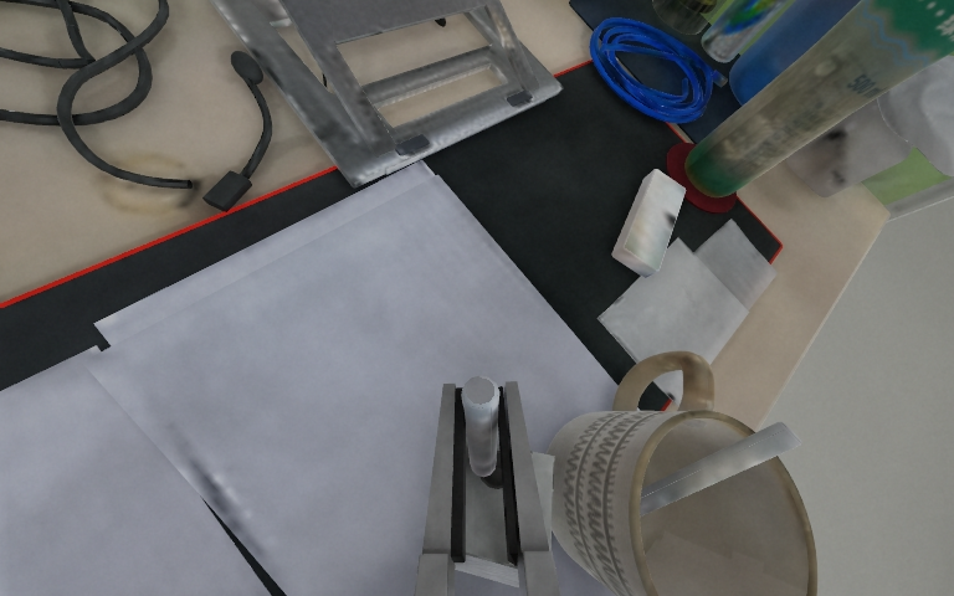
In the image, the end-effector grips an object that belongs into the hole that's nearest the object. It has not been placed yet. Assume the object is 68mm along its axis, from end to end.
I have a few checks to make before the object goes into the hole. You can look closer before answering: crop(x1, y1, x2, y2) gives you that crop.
crop(430, 370, 560, 500)
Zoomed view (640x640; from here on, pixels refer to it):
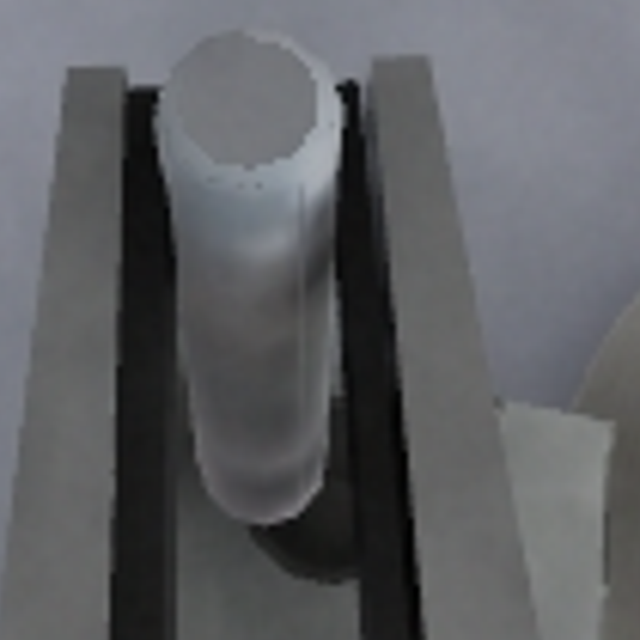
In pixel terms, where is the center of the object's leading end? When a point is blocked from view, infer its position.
[262, 459]
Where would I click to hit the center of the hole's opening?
[327, 485]
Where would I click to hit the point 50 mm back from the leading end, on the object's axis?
[253, 223]
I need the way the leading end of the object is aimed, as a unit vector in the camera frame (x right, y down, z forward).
[0.03, 0.70, 0.71]
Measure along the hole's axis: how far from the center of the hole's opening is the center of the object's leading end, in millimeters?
1.7 mm
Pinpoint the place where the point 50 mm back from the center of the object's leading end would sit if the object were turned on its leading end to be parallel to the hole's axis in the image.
[258, 168]
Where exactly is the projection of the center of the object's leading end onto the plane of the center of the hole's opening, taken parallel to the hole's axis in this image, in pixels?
[262, 467]
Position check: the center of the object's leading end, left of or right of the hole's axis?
left
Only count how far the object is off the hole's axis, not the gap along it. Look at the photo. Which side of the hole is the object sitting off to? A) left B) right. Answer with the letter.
A
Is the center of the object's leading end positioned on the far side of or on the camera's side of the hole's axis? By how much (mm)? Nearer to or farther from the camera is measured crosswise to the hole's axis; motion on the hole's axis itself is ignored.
far side, 1.3 mm
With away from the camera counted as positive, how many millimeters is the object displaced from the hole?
1.3 mm
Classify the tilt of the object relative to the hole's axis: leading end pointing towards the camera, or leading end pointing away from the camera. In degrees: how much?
away, 5 deg
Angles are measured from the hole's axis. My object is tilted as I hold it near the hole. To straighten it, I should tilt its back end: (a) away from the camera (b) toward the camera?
a
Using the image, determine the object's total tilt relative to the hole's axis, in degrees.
5 deg
